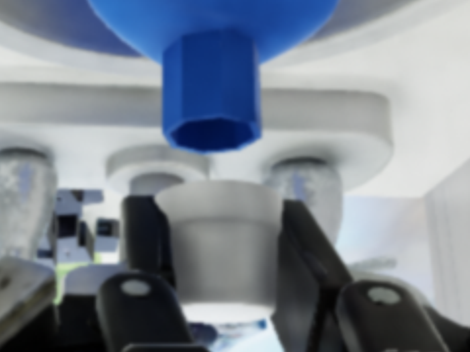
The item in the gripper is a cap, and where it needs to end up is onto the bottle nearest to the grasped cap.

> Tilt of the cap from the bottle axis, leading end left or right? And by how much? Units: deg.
0°
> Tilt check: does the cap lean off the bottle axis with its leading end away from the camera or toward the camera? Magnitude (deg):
toward, 1°
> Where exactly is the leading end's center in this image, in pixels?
[216, 201]
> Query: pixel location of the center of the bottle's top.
[211, 135]
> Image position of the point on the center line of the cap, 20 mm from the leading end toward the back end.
[217, 298]
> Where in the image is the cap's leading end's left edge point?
[152, 202]
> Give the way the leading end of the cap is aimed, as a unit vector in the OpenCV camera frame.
[0.05, -0.95, 0.31]
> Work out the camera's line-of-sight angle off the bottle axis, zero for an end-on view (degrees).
66°
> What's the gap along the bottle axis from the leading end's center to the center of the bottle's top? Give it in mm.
14 mm
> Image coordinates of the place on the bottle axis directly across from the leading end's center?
[213, 198]
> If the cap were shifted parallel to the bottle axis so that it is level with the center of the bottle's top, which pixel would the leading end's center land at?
[214, 138]
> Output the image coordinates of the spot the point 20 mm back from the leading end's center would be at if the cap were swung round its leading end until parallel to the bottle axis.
[218, 298]
